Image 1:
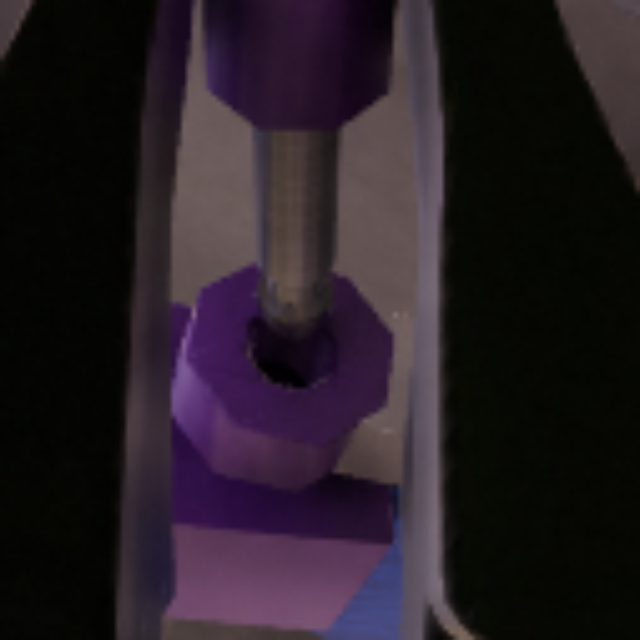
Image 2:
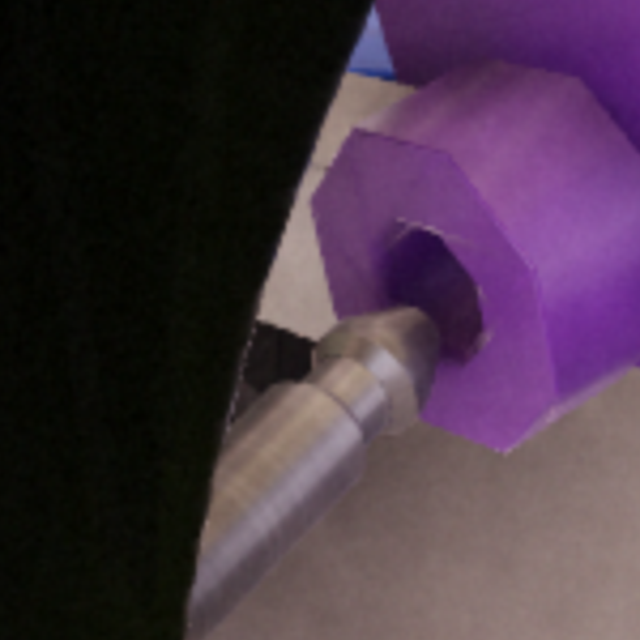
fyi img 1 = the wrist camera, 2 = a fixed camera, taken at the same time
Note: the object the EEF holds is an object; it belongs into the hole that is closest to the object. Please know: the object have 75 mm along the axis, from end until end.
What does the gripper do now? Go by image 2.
Swing the object's rear end 10° toward the top of the picture and 9° away from the viewer, pivoting on its leading end. Move the object 2 mm toward the top of the picture and 1 mm toward the viewer. Then push it straight in.
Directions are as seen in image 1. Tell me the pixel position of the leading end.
(294, 325)
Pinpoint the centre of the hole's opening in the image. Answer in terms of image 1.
(293, 349)
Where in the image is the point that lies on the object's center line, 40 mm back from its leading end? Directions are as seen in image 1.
(298, 51)
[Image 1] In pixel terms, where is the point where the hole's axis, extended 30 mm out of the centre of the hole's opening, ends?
(363, 185)
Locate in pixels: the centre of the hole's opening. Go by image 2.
(427, 292)
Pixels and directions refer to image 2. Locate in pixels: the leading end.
(416, 330)
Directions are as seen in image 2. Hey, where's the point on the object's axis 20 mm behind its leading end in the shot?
(236, 512)
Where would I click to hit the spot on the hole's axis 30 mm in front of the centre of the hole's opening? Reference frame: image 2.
(69, 521)
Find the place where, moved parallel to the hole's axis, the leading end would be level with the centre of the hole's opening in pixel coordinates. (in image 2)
(438, 316)
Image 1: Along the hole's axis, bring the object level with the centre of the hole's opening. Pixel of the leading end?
(290, 335)
